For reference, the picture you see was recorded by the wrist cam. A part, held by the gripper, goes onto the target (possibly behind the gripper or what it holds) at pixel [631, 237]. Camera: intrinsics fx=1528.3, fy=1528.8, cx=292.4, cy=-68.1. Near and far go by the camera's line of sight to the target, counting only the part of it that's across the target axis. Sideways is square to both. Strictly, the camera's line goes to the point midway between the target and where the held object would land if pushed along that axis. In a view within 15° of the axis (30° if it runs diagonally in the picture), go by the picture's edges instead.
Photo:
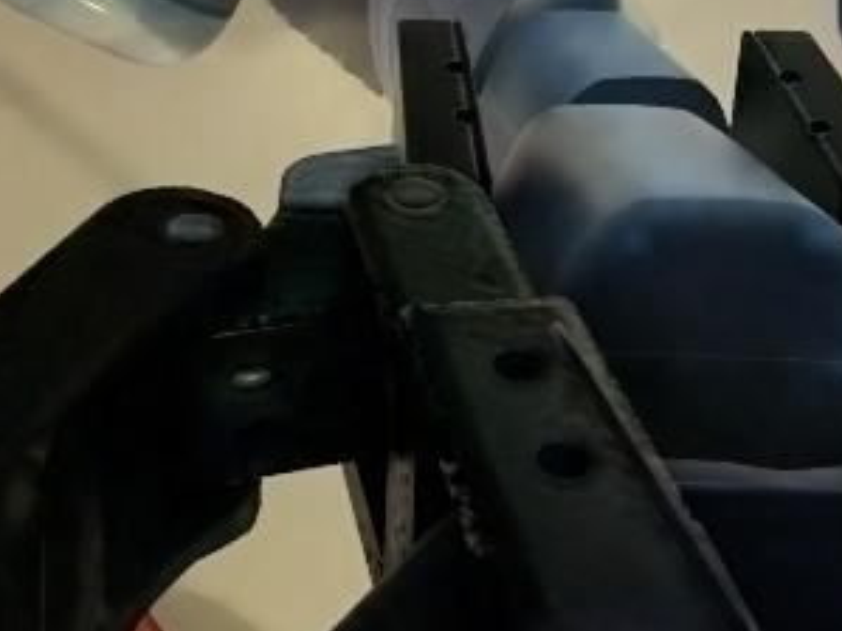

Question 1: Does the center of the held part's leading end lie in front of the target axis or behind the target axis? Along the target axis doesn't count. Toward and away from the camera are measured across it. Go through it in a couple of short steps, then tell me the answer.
Leading end at (609, 319), target at (631, 237)
Gap along the axis ≈ 20.4 mm
Pushed straight on, it lands at (553, 234)
Its miss has a component of 47.6 px toward the viewer
Scale that way ≈ 7.61 px/mm
Offset = 47.6 / 7.61 = 6.3 mm
Answer: in front

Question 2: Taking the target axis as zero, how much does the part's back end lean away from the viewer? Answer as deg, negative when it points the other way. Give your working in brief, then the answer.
If it were straight, the part would be seen about 34° from end-on
It's seen about 20° from end-on
Its back end leans 34 - 20 = 14° toward the viewer, so its leading end points away from the viewer
Answer: -14

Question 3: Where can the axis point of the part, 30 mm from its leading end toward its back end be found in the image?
(673, 427)

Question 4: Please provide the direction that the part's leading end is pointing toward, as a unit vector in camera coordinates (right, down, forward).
[0.03, -0.05, 1.00]

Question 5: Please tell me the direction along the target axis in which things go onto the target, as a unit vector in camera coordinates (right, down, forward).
[-0.12, -0.24, 0.96]

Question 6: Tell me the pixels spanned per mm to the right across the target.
8.5

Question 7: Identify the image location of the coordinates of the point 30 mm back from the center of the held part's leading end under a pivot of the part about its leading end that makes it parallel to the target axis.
(723, 490)
